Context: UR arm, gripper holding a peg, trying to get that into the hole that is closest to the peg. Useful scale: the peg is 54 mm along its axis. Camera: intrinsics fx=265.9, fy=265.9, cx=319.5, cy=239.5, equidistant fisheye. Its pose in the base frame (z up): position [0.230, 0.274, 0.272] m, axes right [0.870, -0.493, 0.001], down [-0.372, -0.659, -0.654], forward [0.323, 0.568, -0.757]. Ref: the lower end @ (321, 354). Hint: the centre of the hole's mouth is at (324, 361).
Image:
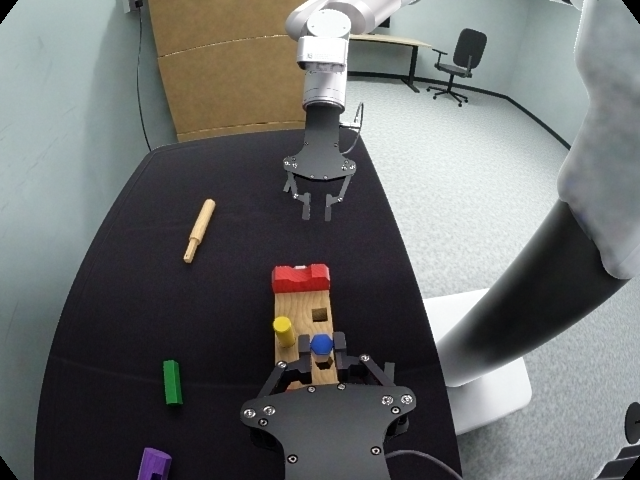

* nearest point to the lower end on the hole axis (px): (324, 356)
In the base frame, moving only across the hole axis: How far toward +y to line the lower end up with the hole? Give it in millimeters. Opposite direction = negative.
-3.1
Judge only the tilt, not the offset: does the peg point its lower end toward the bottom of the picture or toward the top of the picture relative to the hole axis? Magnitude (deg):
9° up
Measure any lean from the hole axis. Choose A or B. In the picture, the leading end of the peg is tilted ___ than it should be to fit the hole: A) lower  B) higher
B
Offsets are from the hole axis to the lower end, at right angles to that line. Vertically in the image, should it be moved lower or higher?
Lower
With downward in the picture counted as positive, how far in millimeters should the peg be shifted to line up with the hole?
+1.9 mm
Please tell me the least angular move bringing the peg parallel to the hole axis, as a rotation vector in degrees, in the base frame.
[-8, 4, 0]
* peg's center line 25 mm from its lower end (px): (321, 350)
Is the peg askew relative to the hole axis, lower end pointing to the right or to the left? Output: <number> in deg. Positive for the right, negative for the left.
0
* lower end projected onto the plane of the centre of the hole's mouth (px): (320, 359)
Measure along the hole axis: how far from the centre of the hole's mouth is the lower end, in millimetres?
Unclear when looking along the axis: probably 11 to 38 mm. A look from the side would help.
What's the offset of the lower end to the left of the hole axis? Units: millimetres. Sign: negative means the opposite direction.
3.0
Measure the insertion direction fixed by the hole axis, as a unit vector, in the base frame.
[0.00, 0.00, -1.00]
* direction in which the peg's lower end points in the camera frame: [0.00, 0.53, 0.85]
